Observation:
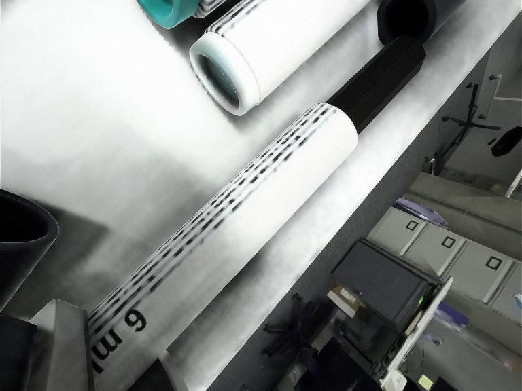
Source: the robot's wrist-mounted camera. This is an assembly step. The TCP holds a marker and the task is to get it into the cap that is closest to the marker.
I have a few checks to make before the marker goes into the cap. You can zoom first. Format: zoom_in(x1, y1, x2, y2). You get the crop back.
zoom_in(280, 0, 500, 220)
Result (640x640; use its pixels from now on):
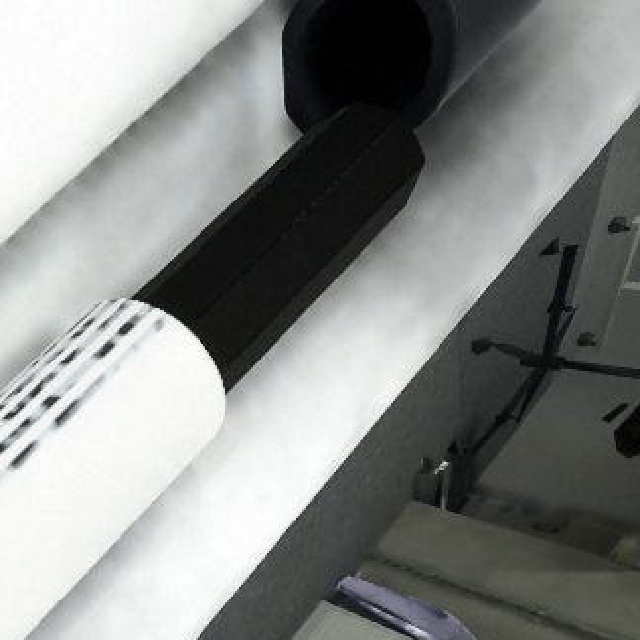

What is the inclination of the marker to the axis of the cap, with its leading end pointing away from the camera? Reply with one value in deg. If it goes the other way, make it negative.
1

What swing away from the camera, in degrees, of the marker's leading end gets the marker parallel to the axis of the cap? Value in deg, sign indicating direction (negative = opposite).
-1

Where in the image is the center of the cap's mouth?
(359, 62)

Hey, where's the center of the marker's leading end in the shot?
(357, 167)

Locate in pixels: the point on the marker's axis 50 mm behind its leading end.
(72, 450)

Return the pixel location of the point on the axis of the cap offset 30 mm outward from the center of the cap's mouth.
(194, 212)

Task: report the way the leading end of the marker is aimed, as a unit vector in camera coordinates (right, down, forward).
[0.69, -0.68, 0.23]

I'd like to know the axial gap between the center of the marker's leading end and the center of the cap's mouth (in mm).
8.4 mm

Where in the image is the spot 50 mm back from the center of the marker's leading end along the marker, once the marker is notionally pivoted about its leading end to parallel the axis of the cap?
(63, 449)

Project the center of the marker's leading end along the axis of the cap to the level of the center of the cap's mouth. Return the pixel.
(399, 127)
